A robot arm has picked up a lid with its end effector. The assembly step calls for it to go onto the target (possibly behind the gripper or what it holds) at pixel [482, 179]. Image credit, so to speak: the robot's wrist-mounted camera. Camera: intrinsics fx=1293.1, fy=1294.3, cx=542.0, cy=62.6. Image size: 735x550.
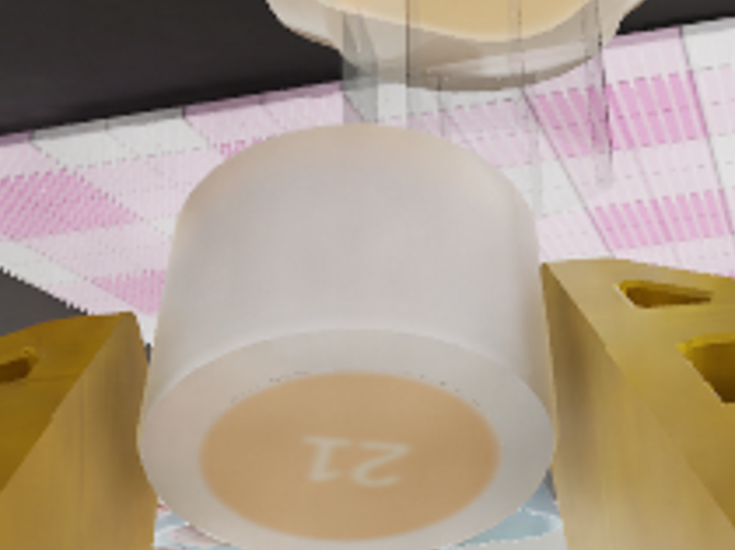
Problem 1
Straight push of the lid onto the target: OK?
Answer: No. Tilt the lid's back end 22° to the far side, pivoting on its leading end. Move the lid 10.1 mm right. Then slide it straight on.
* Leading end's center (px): (358, 252)
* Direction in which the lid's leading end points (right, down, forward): [-0.08, -0.64, 0.76]
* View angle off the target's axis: 68°
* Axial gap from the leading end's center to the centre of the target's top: 6.2 mm
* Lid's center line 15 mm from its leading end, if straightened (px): (359, 447)
